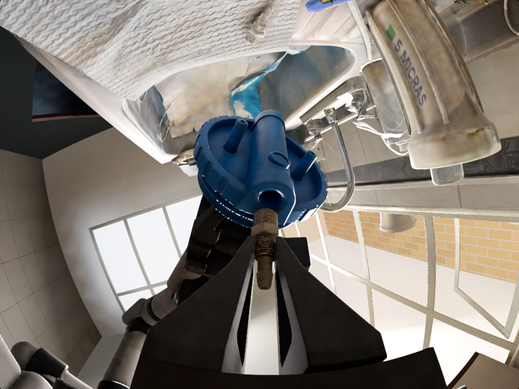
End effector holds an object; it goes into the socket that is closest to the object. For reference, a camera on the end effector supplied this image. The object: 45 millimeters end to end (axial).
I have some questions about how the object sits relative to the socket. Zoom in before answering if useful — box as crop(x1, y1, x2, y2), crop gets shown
crop(190, 160, 340, 310)
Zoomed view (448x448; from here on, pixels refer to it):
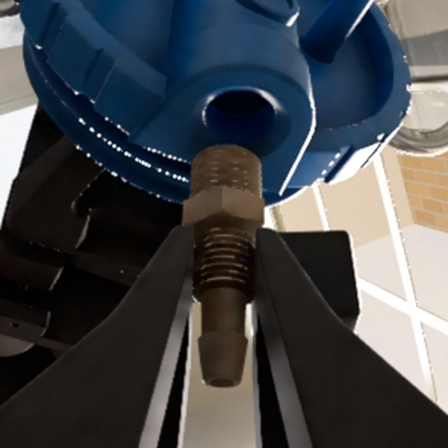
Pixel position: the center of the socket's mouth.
(239, 125)
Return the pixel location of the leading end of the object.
(226, 165)
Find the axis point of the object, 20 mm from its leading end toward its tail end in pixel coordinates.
(224, 252)
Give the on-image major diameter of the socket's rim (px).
93
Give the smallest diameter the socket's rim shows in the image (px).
67
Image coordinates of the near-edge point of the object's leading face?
(226, 141)
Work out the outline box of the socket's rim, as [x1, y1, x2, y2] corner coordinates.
[193, 89, 285, 157]
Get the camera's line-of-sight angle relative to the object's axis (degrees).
50
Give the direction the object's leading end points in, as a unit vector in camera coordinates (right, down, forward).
[0.03, -0.70, 0.71]
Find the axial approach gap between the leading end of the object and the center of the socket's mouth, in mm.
1.7
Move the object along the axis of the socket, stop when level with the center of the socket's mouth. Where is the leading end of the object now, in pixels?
(226, 158)
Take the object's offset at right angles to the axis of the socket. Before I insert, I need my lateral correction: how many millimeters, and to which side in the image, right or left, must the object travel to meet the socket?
2.5 mm, right
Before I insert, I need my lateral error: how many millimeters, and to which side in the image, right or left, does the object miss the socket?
2.5 mm, left
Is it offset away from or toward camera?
Away
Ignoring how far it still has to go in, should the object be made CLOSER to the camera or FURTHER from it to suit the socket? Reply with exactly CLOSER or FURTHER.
CLOSER
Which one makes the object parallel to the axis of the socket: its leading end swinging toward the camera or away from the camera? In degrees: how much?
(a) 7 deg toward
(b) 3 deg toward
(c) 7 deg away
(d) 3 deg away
d
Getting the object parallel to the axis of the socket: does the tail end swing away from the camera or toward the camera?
toward
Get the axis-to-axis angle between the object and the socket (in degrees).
3
